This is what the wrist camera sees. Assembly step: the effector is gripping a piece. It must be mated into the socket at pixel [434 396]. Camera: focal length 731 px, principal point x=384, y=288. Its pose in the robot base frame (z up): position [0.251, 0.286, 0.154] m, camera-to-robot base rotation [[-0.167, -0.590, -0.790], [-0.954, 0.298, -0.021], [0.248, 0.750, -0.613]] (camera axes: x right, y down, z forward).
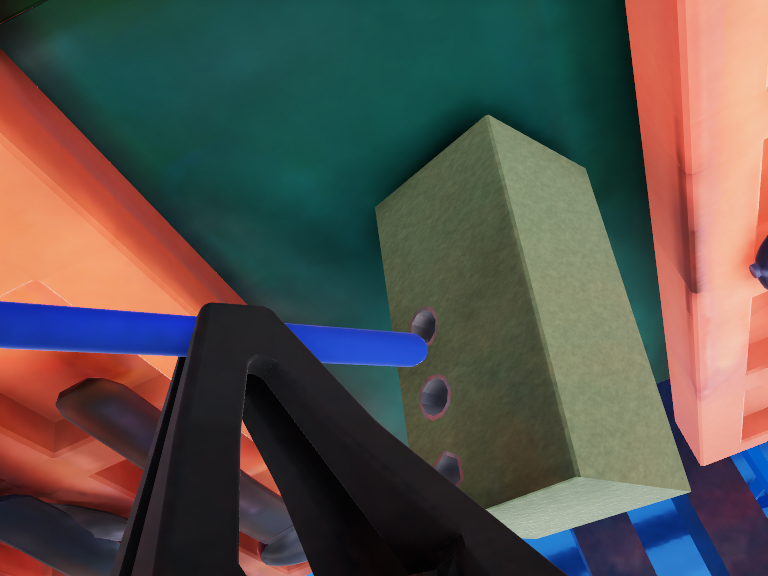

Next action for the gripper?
Tilt the piece's back end 8° toward the top of the picture and 3° to the near side, pivoting on its leading end. Move the piece 10.0 mm toward the bottom of the picture and 5.6 mm to the far side. Then push it straight in.

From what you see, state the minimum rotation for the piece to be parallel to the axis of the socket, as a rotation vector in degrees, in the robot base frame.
[-3, 3, -8]

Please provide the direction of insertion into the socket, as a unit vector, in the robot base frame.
[-0.74, -0.67, 0.00]

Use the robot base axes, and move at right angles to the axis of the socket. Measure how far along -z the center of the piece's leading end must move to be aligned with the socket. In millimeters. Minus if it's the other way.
-3.6

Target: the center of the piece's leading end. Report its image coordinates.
x=420, y=350

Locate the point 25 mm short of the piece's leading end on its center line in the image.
x=326, y=344

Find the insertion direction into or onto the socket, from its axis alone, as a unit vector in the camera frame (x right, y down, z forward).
[0.77, 0.24, 0.60]

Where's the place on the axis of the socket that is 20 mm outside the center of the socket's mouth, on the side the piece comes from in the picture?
x=371, y=384

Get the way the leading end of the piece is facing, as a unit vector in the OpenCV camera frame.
[0.82, 0.10, 0.56]

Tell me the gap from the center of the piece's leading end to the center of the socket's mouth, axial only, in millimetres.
12.5 mm

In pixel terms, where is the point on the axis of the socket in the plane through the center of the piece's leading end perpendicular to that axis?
x=396, y=389

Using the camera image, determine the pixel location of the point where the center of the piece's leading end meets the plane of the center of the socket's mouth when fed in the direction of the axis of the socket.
x=458, y=360
